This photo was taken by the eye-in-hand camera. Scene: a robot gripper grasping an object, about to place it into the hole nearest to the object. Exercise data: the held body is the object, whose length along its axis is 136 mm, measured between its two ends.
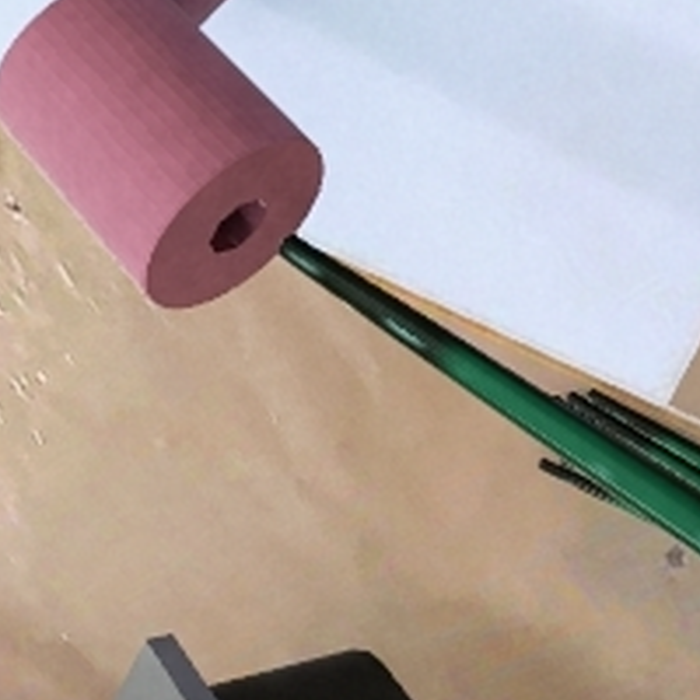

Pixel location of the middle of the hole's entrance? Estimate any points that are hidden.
(238, 226)

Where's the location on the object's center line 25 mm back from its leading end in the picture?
(440, 349)

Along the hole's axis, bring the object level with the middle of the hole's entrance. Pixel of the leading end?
(259, 218)

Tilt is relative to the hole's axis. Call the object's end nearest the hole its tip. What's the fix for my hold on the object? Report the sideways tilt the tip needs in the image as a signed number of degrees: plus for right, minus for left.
12°

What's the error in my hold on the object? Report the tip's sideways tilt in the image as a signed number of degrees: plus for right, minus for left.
-12°

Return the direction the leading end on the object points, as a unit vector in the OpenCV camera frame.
[-0.82, -0.49, 0.30]

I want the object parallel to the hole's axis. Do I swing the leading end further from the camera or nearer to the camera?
further
